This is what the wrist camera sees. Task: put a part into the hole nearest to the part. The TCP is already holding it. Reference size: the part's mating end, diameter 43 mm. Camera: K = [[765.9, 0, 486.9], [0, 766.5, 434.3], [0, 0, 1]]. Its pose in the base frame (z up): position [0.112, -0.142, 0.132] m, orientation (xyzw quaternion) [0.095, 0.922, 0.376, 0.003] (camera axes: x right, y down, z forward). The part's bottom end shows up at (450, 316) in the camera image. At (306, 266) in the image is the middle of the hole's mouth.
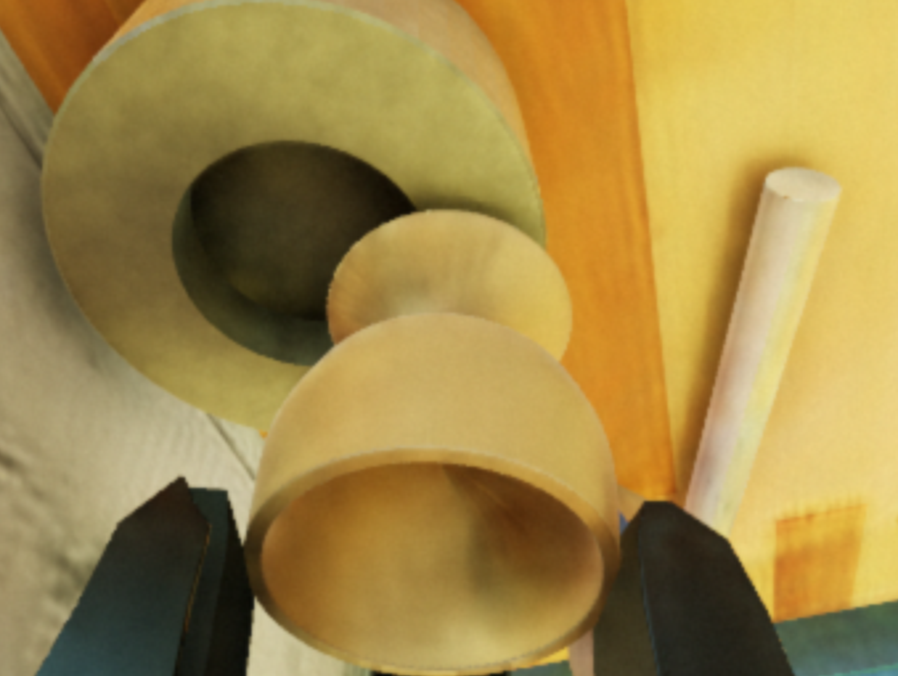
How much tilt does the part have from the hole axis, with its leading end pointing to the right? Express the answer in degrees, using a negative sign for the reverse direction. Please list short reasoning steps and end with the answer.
Leading end at (450, 316)
50 mm back along its center line: (436, 534)
If it were straight, that would be at (462, 537)
The difference has a component of 26.0 px to the left
At about 7.56 px/mm, that's 26.0 / 7.56 = 3.4 mm
Its back end leans asin(3.4 / 50) = 4° that way, so its leading end points to the right
=> +4

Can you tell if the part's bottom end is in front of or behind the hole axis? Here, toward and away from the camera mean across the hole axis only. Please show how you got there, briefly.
Leading end at (450, 316), hole at (306, 266)
Gap along the axis ≈ 2.9 mm
Pushed straight in, it lands at (450, 307)
Its miss has a component of 27.6 px away from the viewer
Scale that way ≈ 4.82 px/mm
Offset = 27.6 / 4.82 = 5.7 mm
=> behind

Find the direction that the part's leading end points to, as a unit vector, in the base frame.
[-0.06, 0.03, -1.00]

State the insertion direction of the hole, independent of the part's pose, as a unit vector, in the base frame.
[0.00, 0.00, -1.00]

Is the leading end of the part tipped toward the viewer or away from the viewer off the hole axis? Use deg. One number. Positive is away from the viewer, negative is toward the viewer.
0

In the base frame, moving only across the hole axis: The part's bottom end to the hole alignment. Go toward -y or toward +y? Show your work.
Move to the right ≈ -25.4 mm, along [-0.95, 0.32, 0.00]
Move away from the viewer ≈ -5.7 mm, along [0.32, 0.95, 0.00]
y: -25.4 × 0.32 + -5.7 × 0.95 = -13.5 mm
=> -y

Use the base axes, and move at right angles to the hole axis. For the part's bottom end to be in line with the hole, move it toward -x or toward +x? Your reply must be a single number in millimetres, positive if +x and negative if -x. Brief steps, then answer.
Move to the right ≈ -25.4 mm, along [-0.95, 0.32, 0.00]
Move away from the viewer ≈ -5.7 mm, along [0.32, 0.95, 0.00]
x: -25.4 × -0.95 + -5.7 × 0.32 = 22.3 mm
=> +22.3

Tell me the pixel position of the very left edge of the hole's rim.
(172, 254)

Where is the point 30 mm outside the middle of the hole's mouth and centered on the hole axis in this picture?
(284, 378)

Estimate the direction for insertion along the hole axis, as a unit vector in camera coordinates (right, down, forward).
[-0.07, -0.69, 0.72]
